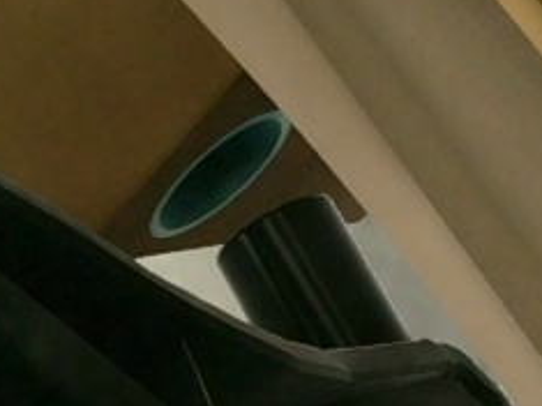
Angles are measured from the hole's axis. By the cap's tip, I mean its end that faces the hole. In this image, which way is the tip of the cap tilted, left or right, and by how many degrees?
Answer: Right, 11.4 degrees

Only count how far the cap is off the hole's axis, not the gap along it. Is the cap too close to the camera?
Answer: Yes.

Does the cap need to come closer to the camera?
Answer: No.
